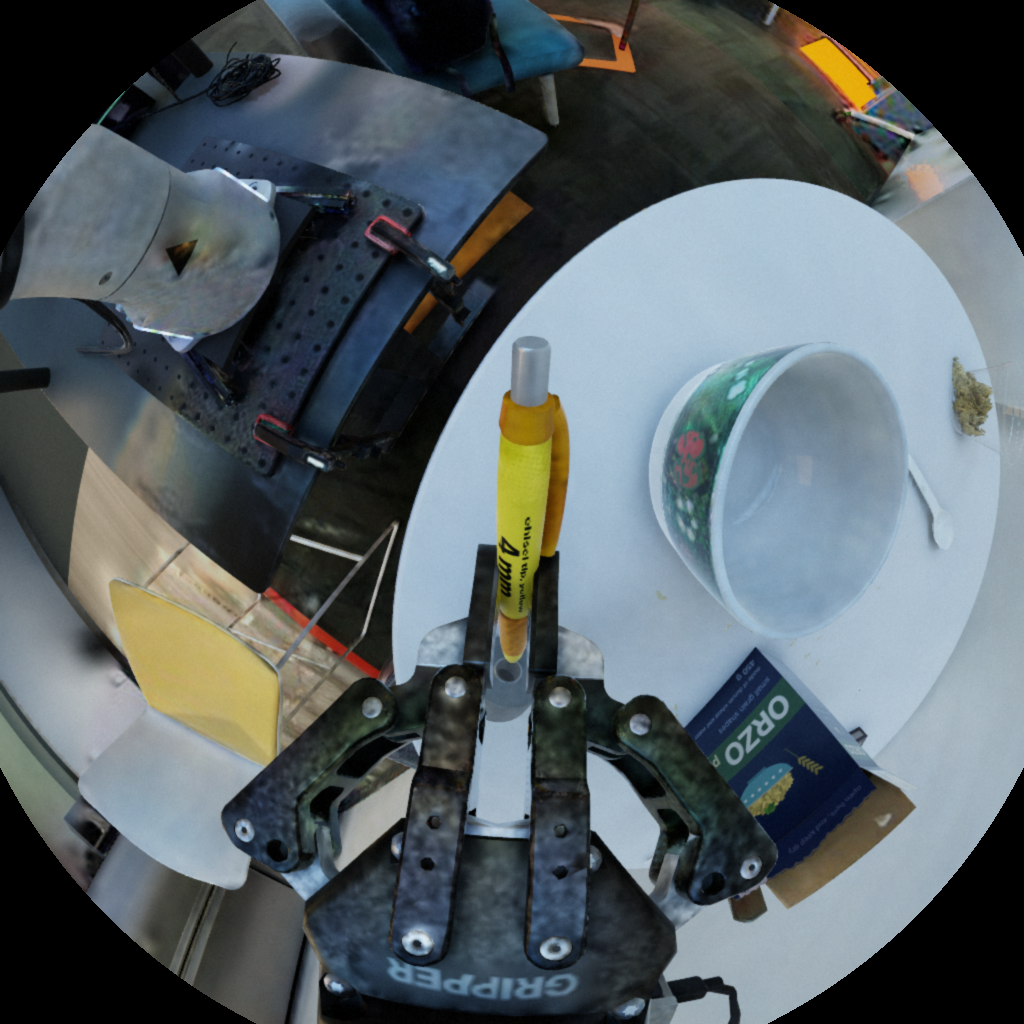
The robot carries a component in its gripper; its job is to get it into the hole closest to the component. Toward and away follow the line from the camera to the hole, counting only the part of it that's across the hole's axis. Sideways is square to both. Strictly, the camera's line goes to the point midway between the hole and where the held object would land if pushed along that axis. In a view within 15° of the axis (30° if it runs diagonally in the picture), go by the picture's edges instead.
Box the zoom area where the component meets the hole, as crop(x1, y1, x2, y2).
crop(450, 610, 550, 710)
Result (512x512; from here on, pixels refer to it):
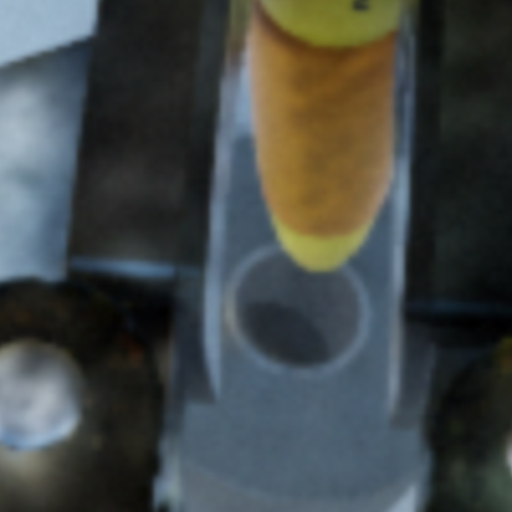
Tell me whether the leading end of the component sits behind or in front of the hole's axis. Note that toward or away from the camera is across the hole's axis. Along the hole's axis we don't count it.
Behind
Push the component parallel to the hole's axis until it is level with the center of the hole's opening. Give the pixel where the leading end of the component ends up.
[294, 290]
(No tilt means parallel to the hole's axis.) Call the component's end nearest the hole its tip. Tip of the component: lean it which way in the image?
Left
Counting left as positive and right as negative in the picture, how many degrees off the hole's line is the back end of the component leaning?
9°
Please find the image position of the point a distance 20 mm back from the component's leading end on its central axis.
[325, 156]
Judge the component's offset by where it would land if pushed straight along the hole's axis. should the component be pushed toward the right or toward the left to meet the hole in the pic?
toward the right
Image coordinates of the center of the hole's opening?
[298, 308]
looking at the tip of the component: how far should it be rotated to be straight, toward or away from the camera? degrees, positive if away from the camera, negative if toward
-8°
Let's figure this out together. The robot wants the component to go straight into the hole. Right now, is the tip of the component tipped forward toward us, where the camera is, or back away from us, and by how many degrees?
Back away from us, 8 degrees.
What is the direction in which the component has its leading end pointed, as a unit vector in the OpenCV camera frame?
[-0.02, 0.67, 0.74]
